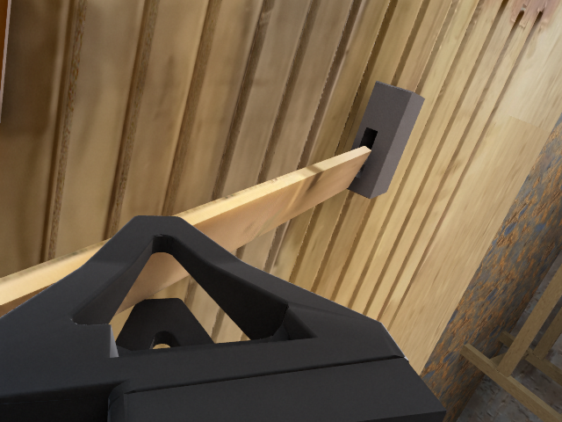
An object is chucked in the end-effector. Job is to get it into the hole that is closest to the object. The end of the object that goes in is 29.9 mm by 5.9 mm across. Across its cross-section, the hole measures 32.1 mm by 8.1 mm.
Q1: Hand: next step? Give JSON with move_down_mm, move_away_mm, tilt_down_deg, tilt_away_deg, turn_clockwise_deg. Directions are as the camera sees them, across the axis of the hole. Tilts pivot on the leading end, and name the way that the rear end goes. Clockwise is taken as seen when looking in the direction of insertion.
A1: {"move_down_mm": -8.5, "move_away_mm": -4.3, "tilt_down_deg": -7, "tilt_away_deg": -5, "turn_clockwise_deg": -14}

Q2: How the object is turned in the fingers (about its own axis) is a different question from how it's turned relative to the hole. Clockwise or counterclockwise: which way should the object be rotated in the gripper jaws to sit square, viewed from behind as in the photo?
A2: Counterclockwise

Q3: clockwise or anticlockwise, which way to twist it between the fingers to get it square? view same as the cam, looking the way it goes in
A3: anticlockwise

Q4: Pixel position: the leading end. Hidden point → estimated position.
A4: (356, 167)

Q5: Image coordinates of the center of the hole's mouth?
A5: (363, 153)

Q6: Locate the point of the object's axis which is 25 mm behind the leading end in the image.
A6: (339, 175)

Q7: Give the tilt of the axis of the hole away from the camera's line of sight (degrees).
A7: 18

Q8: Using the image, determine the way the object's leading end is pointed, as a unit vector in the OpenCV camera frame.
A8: [0.55, -0.27, 0.79]

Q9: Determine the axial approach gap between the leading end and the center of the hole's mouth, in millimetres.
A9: 3.9

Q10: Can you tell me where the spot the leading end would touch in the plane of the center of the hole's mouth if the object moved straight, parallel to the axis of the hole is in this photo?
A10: (358, 166)
